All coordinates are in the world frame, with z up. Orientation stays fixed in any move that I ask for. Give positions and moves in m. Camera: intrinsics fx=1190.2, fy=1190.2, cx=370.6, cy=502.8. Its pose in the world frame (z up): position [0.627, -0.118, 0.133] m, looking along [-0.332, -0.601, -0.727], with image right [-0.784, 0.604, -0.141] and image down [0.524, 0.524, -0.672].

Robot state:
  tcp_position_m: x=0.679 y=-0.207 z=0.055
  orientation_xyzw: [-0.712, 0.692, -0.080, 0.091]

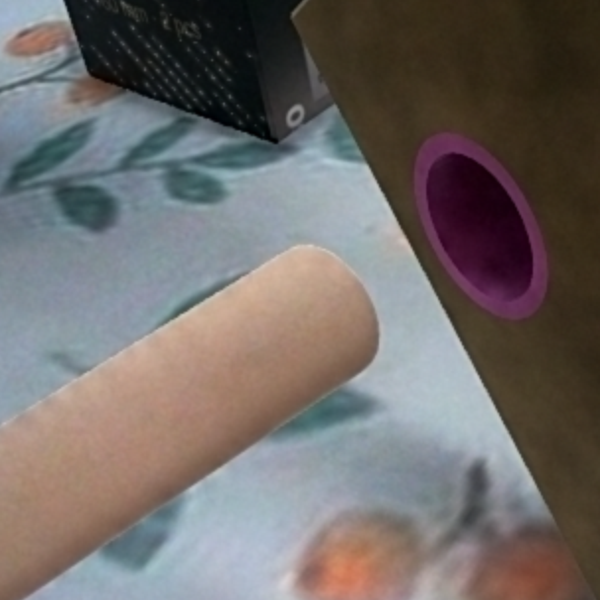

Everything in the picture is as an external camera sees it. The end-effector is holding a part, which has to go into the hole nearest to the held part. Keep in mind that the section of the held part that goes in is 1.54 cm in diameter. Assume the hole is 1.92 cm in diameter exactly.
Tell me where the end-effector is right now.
x=0.679 y=-0.207 z=0.055
